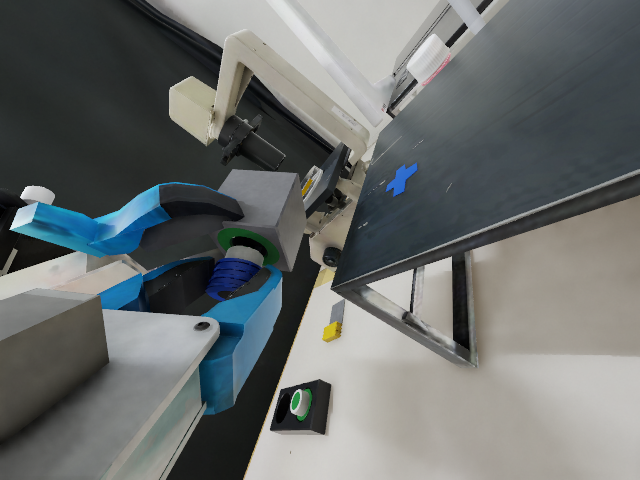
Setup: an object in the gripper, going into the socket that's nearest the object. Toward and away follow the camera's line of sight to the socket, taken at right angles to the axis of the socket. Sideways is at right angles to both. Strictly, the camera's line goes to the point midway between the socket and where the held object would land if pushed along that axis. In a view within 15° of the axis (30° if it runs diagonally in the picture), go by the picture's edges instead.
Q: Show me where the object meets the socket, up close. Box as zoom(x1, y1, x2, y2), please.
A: zoom(190, 190, 290, 290)
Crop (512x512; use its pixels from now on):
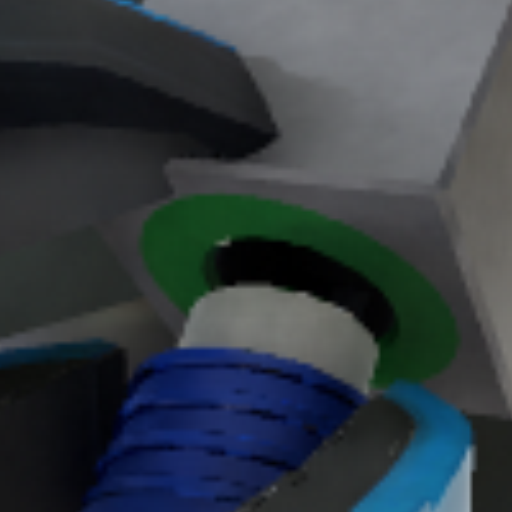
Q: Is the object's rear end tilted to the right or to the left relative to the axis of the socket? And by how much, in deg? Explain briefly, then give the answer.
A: Leading end at (287, 332)
30 mm back along its center line: (237, 492)
If it were straight, that would be at (217, 486)
The difference has a component of 20.6 px to the right
At about 6.47 px/mm, that's 20.6 / 6.47 = 3.2 mm
Its rear end leans asin(3.2 / 30) = 6° that way, so its leading end points to the left
Answer: 6° right
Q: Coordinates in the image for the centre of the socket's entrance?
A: (301, 299)
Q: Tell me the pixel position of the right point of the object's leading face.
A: (376, 357)
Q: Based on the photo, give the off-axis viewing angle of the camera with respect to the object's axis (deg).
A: 63
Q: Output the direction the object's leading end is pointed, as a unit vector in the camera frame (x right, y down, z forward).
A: [0.08, -0.82, 0.57]
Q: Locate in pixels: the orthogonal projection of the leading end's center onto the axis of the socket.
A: (286, 332)
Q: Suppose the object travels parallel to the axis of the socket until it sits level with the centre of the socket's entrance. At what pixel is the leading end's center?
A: (302, 299)
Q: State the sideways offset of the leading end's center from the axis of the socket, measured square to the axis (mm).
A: 0.2
